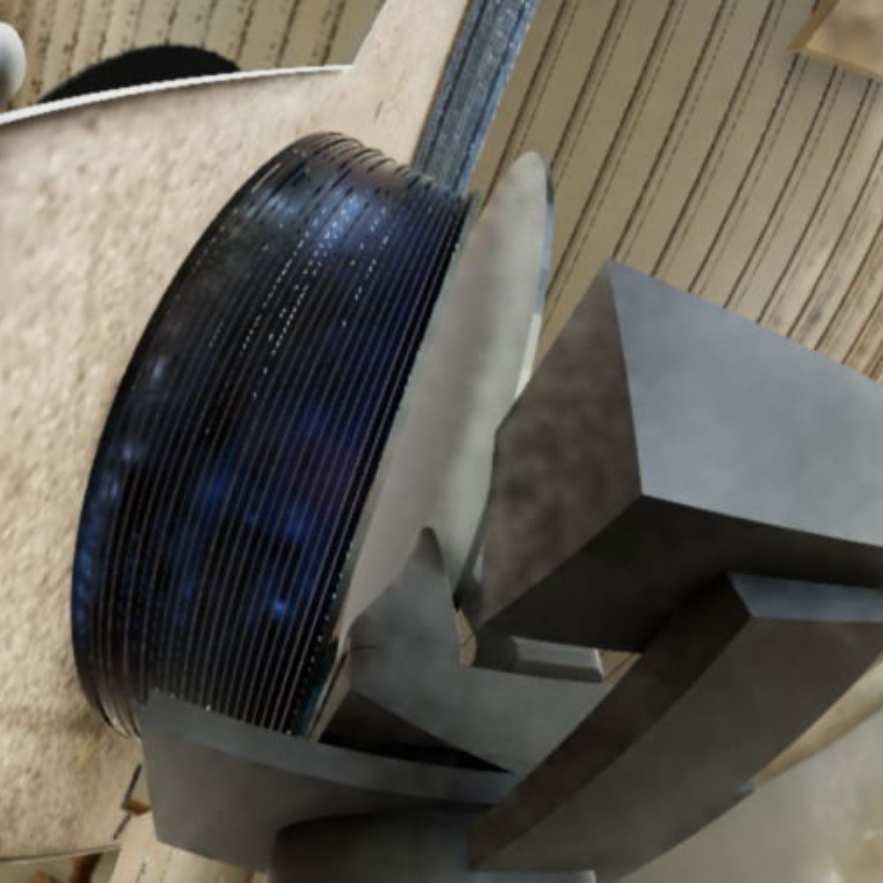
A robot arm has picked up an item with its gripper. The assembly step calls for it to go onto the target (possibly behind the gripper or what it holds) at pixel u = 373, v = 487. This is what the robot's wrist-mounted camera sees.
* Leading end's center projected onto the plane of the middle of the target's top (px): [388, 444]
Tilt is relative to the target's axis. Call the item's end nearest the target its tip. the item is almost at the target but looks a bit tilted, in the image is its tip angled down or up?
its tip is angled down.
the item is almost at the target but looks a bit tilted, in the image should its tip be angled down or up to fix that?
its tip should be angled up.
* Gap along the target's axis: 13 mm
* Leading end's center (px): [412, 452]
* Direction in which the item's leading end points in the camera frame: [-0.93, -0.33, -0.14]
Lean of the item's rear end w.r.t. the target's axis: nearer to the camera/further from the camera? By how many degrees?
3.7 deg further
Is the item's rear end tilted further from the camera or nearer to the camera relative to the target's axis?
Further
